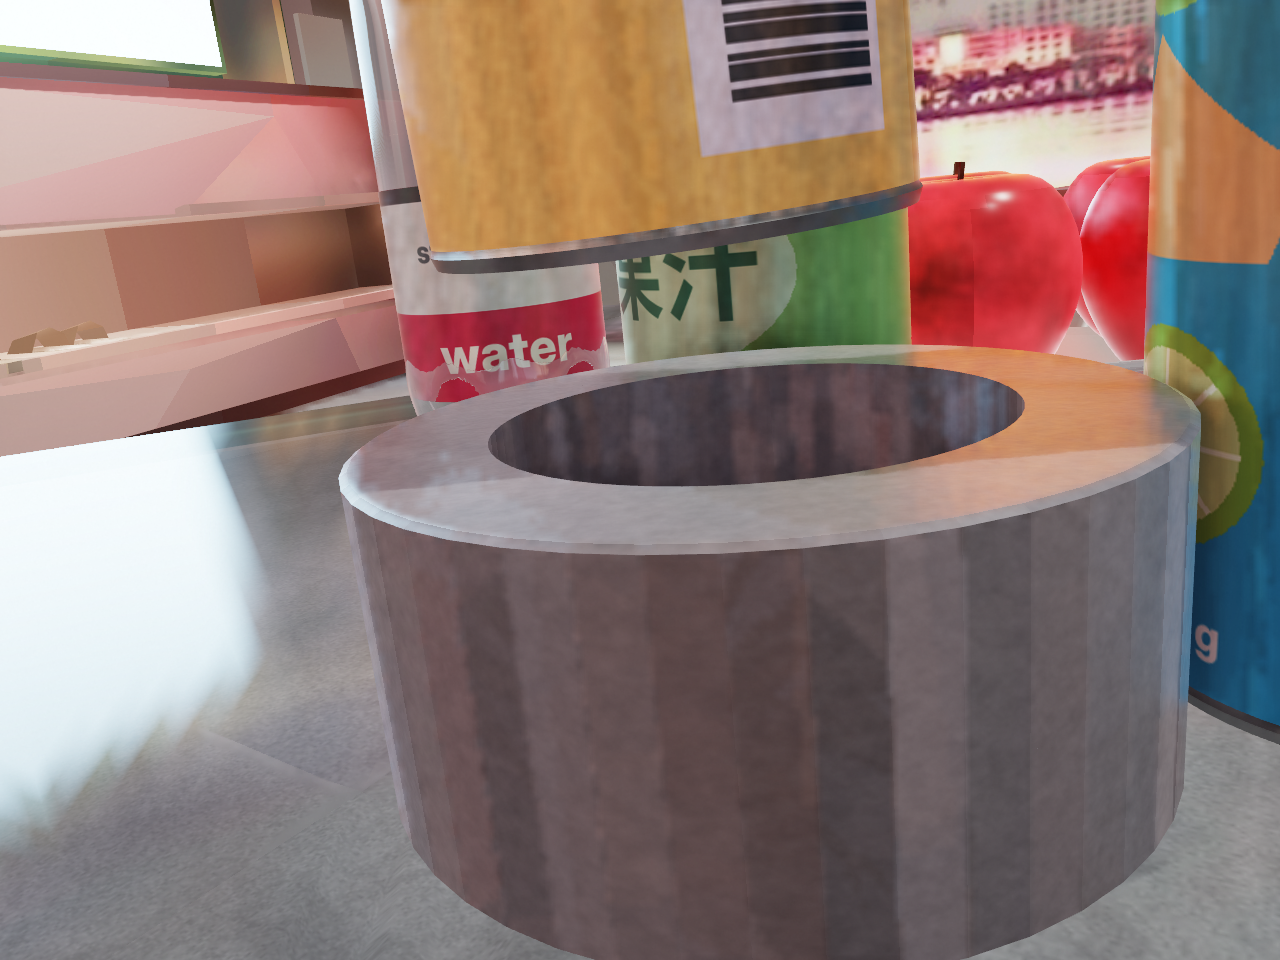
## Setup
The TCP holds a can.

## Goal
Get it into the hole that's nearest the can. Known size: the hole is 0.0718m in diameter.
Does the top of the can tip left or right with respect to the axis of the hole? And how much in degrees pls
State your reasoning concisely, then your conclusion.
Lower end at [674, 231]
20 mm back along its center line: [654, 82]
If it were straight, that would be at [661, 81]
The difference has a component of 6.5 px left
At about 7.37 px/mm, that's 6.5 / 7.37 = 0.9 mm
Its top leans asin(0.9 / 20) = 3° that way, so its lower end points right
Final answer: 3° left

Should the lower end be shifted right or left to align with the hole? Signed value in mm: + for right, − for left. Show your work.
Lower end at [674, 231], hole at [747, 411]
Gap along the axis ≈ 24.7 mm
Pushed straight in, it lands at [688, 403]
Its miss has a component of 58.2 px left
Scale that way ≈ 7.02 px/mm
Offset = 58.2 / 7.02 = 8.3 mm
Final answer: 8.3

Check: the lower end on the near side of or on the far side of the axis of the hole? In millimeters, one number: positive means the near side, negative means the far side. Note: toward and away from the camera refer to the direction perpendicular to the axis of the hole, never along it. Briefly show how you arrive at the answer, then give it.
Lower end at [674, 231], hole at [747, 411]
Gap along the axis ≈ 24.7 mm
Pushed straight in, it lands at [688, 403]
Its miss has a component of 13.1 px to the far side
Scale that way ≈ 1.44 px/mm
Offset = 13.1 / 1.44 = 9.1 mm
Final answer: -9.1
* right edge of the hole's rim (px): [1013, 389]
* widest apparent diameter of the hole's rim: 538 px
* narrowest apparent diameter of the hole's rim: 116 px
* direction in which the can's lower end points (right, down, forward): [0.14, 0.95, 0.29]
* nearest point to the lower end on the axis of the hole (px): [734, 228]
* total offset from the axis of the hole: 12.3 mm
